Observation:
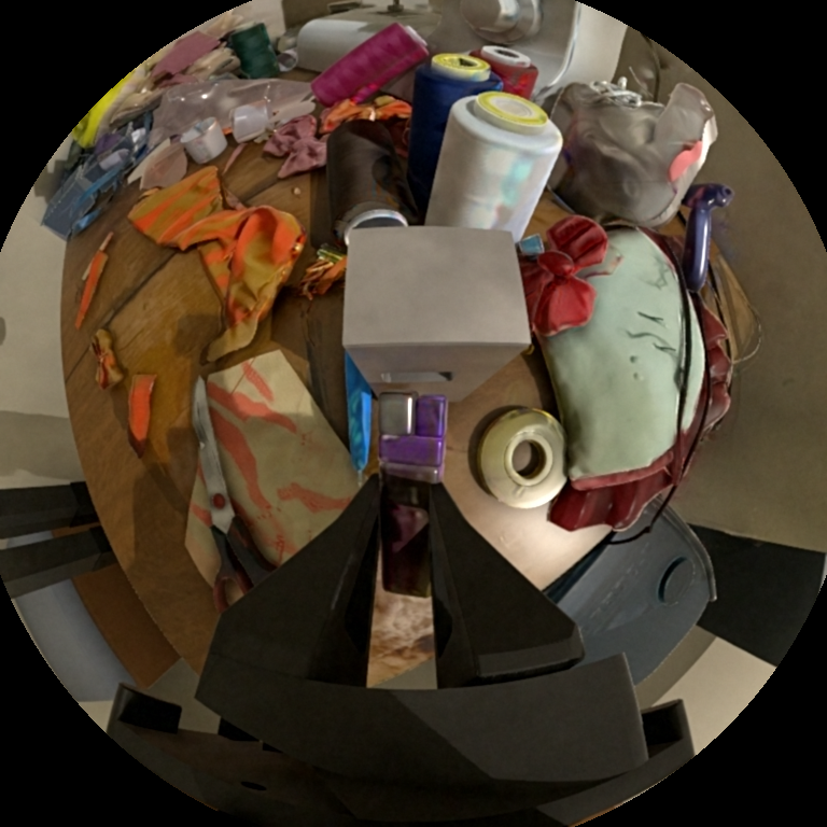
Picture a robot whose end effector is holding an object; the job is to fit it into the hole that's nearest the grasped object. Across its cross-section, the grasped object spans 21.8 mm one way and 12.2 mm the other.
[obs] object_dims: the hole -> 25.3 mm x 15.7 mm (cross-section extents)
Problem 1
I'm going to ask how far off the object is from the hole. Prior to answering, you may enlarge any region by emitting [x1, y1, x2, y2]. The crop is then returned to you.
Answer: [270, 300, 570, 600]
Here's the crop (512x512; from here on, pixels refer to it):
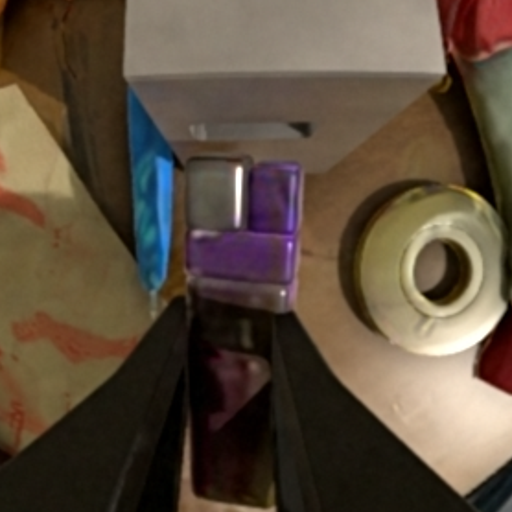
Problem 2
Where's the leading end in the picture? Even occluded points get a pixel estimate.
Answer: (244, 155)
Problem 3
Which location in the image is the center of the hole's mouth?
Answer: (253, 131)
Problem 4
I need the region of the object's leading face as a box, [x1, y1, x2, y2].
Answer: [185, 151, 299, 160]
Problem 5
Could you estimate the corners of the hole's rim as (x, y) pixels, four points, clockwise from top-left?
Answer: (188, 124), (321, 121), (310, 138), (194, 140)
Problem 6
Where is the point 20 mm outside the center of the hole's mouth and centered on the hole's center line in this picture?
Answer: (256, 230)
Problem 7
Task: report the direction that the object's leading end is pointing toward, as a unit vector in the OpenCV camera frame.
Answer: [0.03, -0.99, -0.17]
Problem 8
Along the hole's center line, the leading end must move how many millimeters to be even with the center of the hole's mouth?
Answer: 5.8 mm
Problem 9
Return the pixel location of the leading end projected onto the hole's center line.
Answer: (254, 159)
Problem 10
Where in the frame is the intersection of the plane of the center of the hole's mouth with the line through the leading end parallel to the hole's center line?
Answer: (243, 126)
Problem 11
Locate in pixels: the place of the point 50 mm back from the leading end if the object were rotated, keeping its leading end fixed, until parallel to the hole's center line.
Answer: (251, 412)
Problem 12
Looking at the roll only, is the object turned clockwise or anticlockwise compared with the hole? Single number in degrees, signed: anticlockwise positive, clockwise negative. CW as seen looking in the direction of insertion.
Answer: +12.1
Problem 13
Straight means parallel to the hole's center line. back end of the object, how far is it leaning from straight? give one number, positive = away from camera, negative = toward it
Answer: +15.2°
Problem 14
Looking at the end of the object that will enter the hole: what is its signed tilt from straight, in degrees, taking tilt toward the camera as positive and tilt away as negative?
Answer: 15.2°
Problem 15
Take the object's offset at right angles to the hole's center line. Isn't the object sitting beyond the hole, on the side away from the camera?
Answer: No
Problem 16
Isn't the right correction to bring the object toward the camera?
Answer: No
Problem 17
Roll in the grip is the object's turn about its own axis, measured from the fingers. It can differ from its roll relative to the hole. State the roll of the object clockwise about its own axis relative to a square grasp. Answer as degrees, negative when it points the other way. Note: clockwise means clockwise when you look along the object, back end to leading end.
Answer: -11.3
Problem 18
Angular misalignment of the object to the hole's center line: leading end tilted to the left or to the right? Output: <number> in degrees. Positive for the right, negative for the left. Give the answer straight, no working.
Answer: +3.3
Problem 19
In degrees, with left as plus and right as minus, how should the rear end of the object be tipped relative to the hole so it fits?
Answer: -3.3°
